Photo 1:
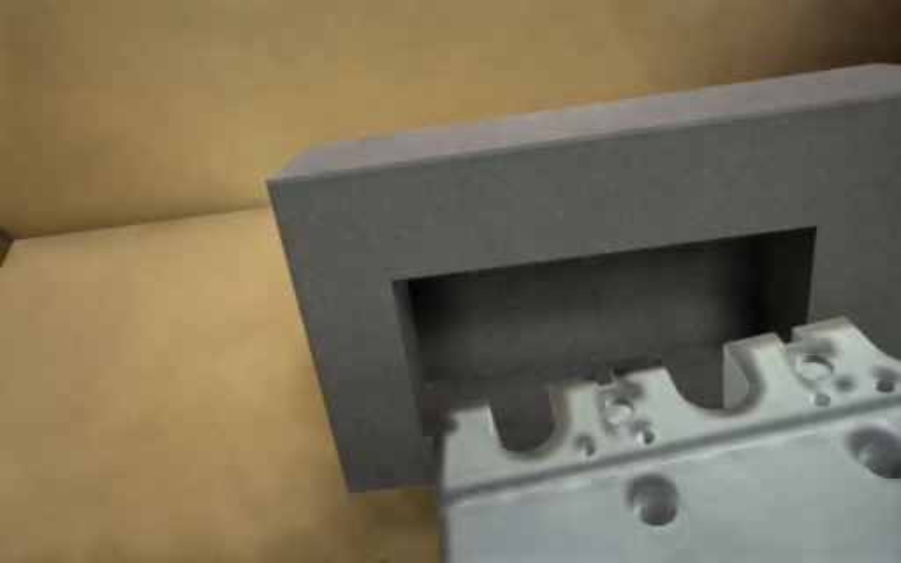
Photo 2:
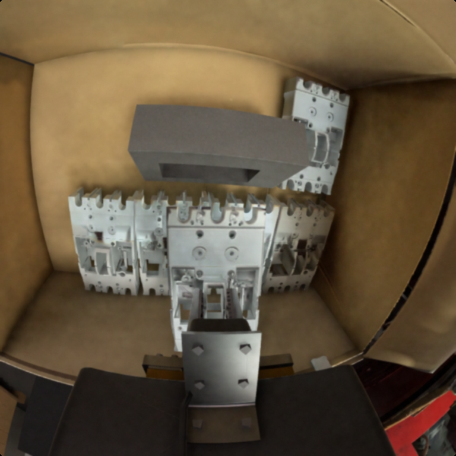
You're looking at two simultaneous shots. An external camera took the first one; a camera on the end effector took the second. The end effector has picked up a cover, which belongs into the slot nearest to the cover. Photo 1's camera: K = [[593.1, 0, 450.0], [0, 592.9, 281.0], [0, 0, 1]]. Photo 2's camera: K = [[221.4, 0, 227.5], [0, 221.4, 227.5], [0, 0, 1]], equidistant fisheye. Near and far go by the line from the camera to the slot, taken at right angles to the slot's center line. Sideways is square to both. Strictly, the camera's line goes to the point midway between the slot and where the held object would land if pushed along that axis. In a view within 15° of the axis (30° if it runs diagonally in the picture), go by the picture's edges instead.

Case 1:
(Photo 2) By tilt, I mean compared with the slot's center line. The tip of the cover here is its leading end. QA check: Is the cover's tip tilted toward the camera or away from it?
The tip is tilted 12° toward the camera.
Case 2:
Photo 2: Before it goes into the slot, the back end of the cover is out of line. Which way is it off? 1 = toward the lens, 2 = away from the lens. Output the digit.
2
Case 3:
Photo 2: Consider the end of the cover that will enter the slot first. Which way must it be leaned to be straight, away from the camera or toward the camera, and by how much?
Away from the camera, 12°
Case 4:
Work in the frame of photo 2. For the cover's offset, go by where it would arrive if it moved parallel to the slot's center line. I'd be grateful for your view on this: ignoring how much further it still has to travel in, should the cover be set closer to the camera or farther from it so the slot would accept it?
closer
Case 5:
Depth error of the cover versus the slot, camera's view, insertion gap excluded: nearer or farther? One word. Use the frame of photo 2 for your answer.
farther
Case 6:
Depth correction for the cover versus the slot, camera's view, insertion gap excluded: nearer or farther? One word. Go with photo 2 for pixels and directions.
nearer
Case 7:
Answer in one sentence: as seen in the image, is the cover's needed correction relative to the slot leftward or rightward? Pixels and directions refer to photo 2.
Its needed correction is leftward.
